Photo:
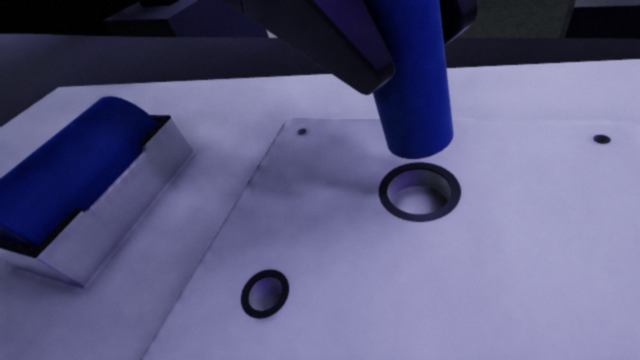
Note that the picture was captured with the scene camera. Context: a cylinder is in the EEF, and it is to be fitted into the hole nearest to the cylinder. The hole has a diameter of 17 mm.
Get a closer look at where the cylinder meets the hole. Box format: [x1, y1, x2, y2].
[230, 0, 560, 330]
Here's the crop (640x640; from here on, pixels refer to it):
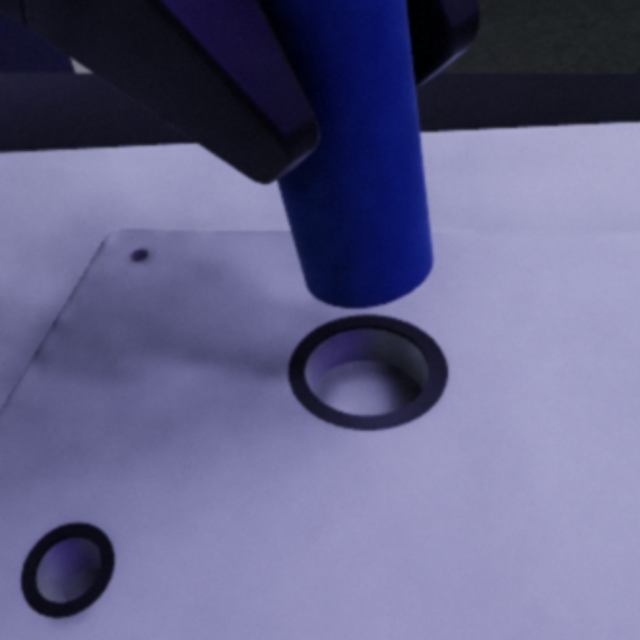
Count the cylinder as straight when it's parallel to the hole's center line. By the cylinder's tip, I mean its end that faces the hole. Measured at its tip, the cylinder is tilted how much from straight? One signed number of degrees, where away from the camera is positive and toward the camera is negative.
-3°
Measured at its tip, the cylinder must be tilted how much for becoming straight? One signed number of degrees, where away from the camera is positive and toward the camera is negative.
+3°
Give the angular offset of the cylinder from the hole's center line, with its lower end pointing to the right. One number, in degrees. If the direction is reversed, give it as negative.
+8
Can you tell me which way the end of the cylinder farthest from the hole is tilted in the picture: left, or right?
Left
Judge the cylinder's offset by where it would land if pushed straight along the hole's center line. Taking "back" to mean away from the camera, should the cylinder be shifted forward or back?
forward
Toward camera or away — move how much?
3.7 mm toward the camera.
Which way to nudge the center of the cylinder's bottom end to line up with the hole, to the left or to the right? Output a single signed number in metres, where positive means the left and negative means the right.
+0.0005
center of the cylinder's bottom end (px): (367, 269)
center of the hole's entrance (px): (365, 367)
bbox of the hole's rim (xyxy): [305, 325, 429, 415]
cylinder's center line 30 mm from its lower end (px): (322, 37)
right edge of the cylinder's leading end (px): (433, 259)
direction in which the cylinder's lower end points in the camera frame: [0.34, 0.70, 0.62]
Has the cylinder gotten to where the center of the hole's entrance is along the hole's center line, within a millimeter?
no
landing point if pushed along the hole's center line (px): (368, 348)
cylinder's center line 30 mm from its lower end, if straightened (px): (363, 33)
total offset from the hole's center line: 0.0037 m
